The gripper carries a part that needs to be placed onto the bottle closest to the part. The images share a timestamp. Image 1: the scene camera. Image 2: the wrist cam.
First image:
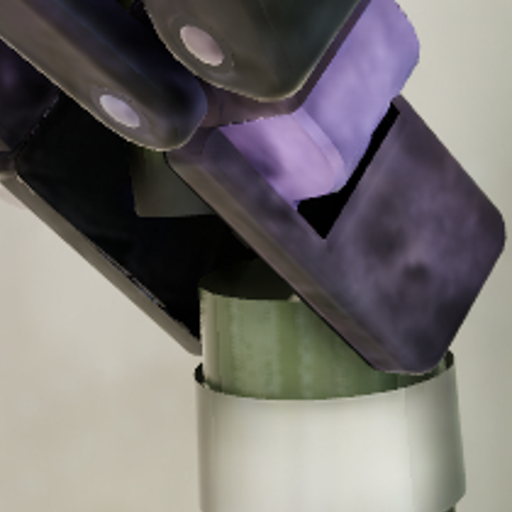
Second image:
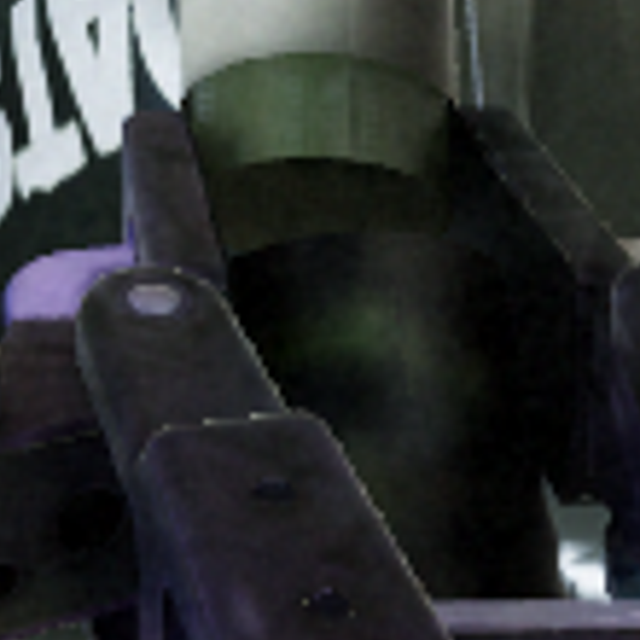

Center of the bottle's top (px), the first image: (318, 274)
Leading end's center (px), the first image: (273, 194)
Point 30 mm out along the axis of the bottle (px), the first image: (300, 1)
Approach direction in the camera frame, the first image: [0.06, 0.95, 0.30]
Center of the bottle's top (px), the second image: (319, 213)
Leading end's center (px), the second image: (345, 294)
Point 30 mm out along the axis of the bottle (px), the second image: (329, 539)
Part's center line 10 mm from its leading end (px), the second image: (360, 403)
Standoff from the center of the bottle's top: 9.6 mm
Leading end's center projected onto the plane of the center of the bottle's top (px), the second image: (341, 198)
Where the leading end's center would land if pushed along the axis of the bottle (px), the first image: (280, 279)
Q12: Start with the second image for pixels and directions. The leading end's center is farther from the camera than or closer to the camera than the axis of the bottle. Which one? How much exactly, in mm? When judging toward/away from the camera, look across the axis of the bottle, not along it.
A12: 4.0 mm closer
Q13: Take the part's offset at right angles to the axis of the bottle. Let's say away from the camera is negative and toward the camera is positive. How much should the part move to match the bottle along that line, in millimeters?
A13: -4.0 mm
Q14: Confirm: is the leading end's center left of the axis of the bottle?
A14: No
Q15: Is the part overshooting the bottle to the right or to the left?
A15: right
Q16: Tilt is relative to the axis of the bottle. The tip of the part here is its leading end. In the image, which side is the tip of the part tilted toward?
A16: Left
